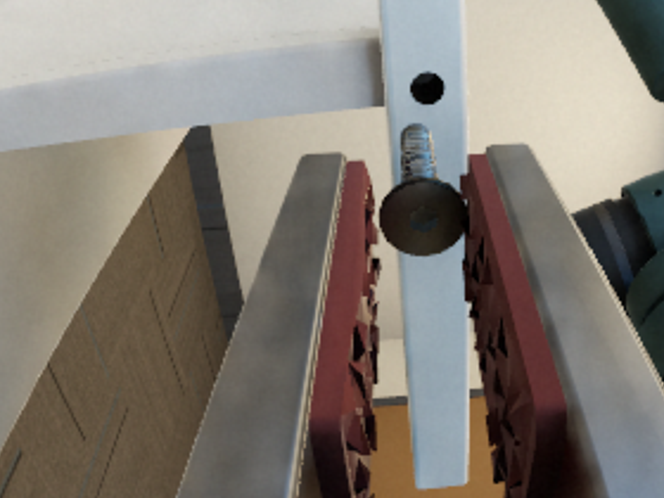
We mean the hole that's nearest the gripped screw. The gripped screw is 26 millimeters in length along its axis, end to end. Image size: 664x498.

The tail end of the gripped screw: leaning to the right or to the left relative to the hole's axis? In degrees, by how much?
Left, 3.0°
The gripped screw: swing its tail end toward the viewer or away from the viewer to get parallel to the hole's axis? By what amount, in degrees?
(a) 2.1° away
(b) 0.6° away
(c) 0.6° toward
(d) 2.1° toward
a
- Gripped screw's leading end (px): (415, 136)
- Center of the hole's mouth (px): (427, 88)
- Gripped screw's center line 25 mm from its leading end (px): (423, 216)
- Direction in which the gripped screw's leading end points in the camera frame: [-0.01, -0.43, 0.90]
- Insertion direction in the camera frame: [-0.07, -0.45, 0.89]
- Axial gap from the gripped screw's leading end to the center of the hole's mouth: 21 mm
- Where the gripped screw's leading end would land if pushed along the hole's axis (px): (404, 93)
